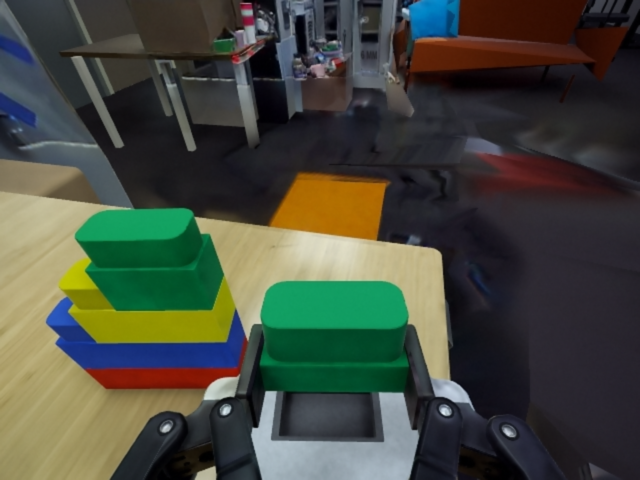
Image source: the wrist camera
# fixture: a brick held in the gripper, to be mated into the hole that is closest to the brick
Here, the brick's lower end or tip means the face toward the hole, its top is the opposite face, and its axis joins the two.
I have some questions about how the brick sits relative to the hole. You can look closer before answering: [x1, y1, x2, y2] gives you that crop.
[190, 170, 500, 480]
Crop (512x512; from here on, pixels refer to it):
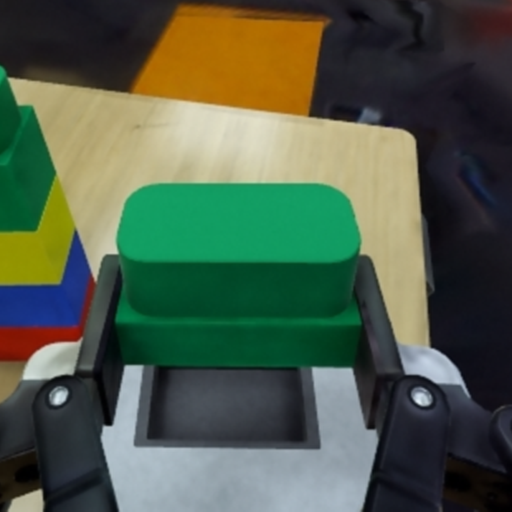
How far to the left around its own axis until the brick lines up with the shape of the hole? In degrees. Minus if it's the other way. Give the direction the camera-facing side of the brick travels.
0
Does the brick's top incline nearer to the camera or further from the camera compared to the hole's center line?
Further
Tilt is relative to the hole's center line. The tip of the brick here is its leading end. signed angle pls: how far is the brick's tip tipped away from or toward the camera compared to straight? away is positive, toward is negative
-9°
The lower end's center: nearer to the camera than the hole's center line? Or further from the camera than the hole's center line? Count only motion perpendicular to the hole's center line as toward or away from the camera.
Nearer
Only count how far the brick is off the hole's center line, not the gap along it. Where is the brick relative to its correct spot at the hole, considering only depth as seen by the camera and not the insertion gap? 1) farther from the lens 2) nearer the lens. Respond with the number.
2
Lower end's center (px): [237, 316]
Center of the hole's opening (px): [226, 396]
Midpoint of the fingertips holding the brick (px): [237, 269]
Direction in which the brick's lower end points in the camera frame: [0.03, 0.84, 0.54]
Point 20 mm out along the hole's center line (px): [225, 377]
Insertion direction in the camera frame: [0.03, 0.75, 0.66]
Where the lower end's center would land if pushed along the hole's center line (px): [238, 426]
